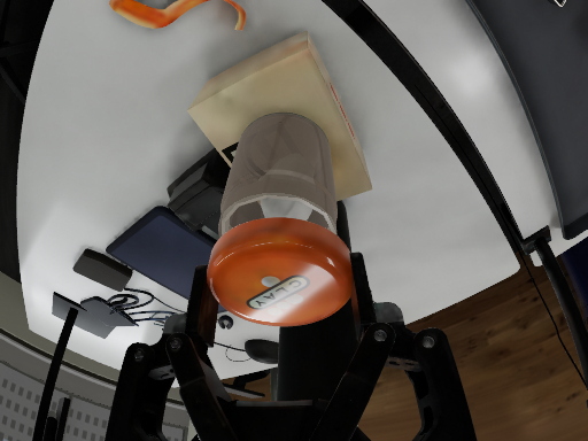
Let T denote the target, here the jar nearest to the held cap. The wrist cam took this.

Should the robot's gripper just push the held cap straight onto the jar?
Not yet. Swing the held cap's tail end 5° away from the viewer, pivoting on its leading end. Move the held cap 2.9 mm to the left and 2.9 mm away from the viewer. Then push it straight on.
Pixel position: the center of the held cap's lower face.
(281, 269)
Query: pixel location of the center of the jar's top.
(277, 237)
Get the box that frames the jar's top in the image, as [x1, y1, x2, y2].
[221, 195, 334, 269]
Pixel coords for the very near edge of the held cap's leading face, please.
(285, 216)
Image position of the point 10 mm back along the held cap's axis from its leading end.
(280, 285)
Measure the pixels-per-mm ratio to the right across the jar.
1.8
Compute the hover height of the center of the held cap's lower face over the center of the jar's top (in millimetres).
23.4
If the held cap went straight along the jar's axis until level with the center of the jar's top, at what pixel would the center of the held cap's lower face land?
(283, 234)
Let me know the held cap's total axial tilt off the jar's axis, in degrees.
5
